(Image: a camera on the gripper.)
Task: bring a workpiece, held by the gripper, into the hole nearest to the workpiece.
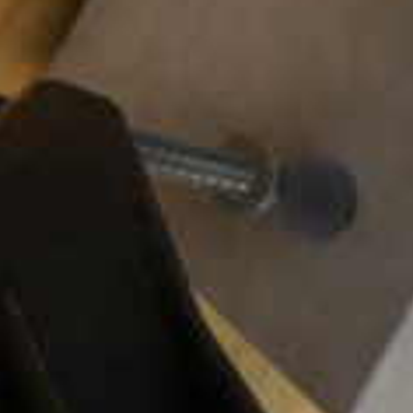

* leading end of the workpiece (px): [270, 181]
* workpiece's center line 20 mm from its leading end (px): [165, 156]
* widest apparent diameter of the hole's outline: 93 px
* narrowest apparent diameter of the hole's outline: 77 px
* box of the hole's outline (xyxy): [279, 152, 357, 245]
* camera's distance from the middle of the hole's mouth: 15.8 cm
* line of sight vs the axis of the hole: 33.7 deg
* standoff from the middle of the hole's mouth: 2.9 mm
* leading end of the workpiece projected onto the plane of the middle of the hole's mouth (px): [282, 185]
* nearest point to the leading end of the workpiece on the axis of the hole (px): [304, 194]
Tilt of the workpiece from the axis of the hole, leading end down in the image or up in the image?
up
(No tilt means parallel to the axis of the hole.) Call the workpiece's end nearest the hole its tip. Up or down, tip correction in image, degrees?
Down 3.1°
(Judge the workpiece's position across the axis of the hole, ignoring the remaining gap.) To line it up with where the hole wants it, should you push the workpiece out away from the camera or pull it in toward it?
Pull in
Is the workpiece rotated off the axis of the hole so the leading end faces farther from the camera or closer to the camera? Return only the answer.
closer
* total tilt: 5.0 deg
